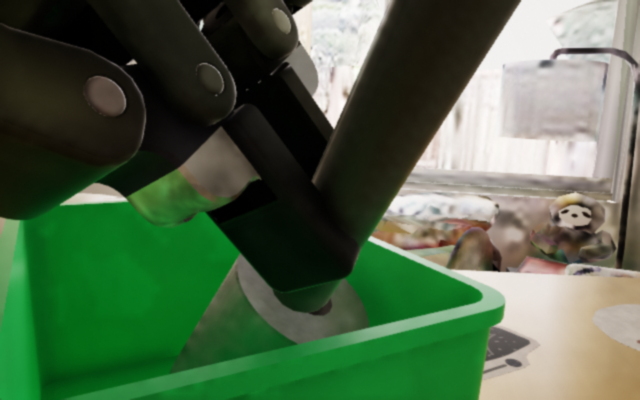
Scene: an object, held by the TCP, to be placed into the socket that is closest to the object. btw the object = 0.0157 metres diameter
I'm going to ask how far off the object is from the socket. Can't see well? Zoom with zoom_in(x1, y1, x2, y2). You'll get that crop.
zoom_in(130, 60, 470, 400)
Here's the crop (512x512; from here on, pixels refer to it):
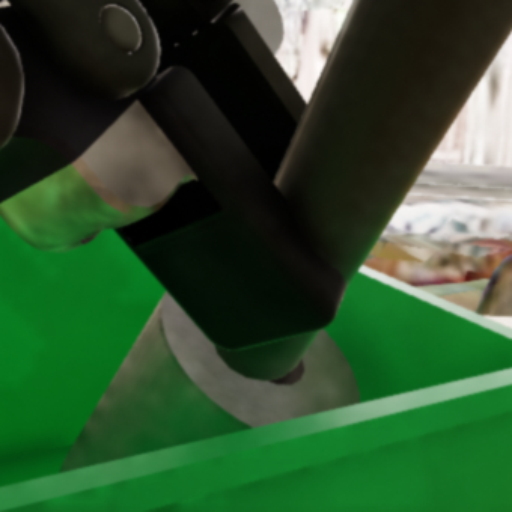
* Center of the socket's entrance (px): (265, 349)
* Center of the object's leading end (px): (255, 342)
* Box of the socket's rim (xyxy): [224, 316, 304, 384]
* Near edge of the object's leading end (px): (232, 376)
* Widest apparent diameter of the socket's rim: 91 px
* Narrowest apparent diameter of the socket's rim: 50 px
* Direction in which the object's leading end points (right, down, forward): [-0.31, 0.65, 0.70]
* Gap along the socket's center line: 6.7 mm
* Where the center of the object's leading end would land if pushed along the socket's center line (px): (236, 369)

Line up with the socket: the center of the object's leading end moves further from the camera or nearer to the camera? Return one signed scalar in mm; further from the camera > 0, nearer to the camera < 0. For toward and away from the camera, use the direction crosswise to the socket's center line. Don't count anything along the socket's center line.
10.1

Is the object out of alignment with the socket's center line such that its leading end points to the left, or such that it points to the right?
Right

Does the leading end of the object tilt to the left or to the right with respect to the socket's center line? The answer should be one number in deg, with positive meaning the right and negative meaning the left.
4

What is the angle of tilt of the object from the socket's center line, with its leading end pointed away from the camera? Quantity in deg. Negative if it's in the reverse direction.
22

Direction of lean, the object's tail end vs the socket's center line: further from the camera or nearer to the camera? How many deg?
Nearer, 22°
